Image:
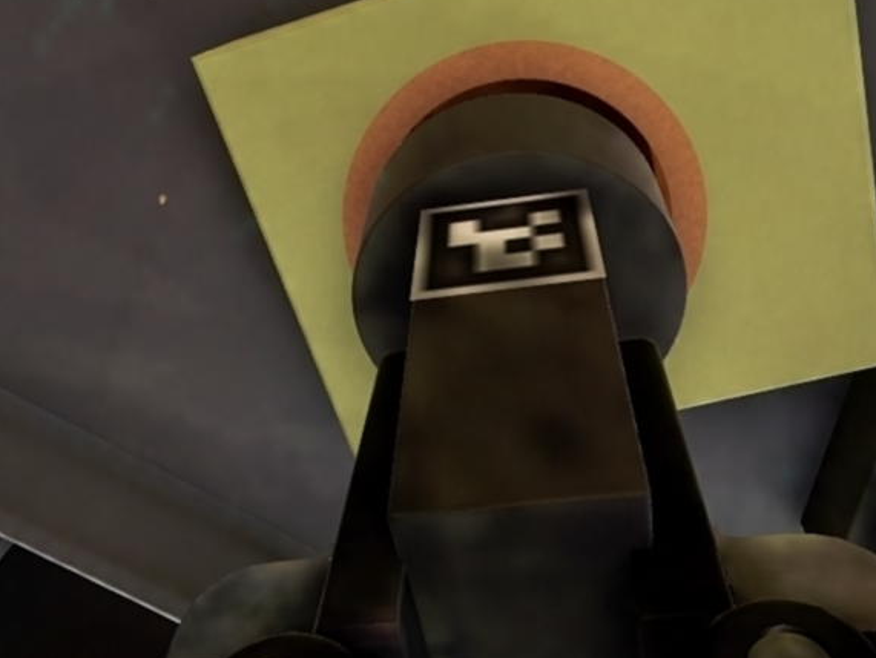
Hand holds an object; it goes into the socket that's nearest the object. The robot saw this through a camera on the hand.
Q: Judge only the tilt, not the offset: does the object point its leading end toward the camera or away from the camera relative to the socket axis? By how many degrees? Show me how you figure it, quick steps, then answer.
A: Leading end at (514, 236)
50 mm back along its center line: (528, 487)
If it were straight, that would be at (505, 410)
The difference has a component of 80.5 px away from the camera
At about 9.07 px/mm, that's 80.5 / 9.07 = 8.9 mm
Its back end leans asin(8.9 / 50) = 10° that way, so its leading end points toward the camera
So: 10° toward
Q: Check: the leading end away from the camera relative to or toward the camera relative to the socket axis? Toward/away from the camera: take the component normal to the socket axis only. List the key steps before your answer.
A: Leading end at (514, 236), socket at (522, 231)
Gap along the axis ≈ 7.2 mm
Pushed straight in, it lands at (515, 220)
Its miss has a component of 10.5 px toward the camera
Scale that way ≈ 6.4 px/mm
Offset = 10.5 / 6.4 = 1.6 mm
So: Toward
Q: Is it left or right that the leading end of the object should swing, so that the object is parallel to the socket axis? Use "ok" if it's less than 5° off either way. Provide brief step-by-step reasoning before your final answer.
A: Leading end at (514, 236)
50 mm back along its center line: (528, 487)
If it were straight, that would be at (505, 410)
The difference has a component of 26.2 px right
At about 10.68 px/mm, that's 26.2 / 10.68 = 2.5 mm
Its back end leans asin(2.5 / 50) = 3° that way, so its leading end points left
So: ok
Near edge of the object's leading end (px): (520, 91)
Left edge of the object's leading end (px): (367, 235)
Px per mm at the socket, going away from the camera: 6.4
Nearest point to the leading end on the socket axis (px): (521, 247)
